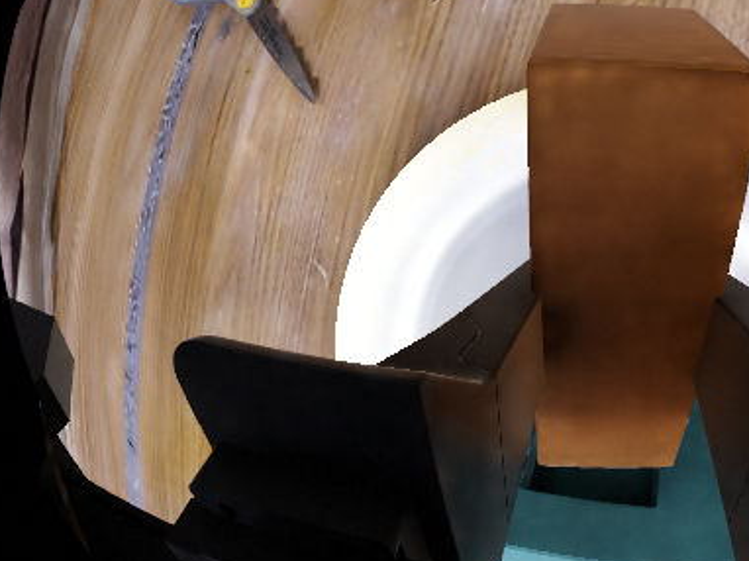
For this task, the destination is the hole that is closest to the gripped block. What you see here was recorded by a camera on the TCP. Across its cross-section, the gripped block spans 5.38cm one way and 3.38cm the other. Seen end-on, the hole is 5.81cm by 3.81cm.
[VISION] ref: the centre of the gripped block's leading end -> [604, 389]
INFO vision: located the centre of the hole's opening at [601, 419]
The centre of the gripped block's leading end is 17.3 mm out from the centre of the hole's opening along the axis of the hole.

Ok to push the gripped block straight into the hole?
No. Twist the gripped block 8° clockwise, as seen from its rear end. Move the gripped block 2 mm away from the camera. Then push it straight in.

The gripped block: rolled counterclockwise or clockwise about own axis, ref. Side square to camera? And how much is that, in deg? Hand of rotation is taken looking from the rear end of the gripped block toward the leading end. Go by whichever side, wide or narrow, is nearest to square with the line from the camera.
counterclockwise, 6°

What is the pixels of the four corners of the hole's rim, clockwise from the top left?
[558, 345], [667, 358], [656, 508], [519, 488]

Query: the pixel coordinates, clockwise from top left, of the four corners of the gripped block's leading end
[550, 323], [655, 325], [673, 469], [537, 467]

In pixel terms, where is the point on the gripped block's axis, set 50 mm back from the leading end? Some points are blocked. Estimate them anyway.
[618, 249]

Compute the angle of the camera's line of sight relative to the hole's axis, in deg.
35°

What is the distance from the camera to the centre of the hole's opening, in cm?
16.6 cm

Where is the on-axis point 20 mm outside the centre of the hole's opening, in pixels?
[606, 379]

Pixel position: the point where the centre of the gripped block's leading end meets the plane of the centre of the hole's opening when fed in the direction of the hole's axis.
[600, 423]

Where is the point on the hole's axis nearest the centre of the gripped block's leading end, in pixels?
[605, 385]
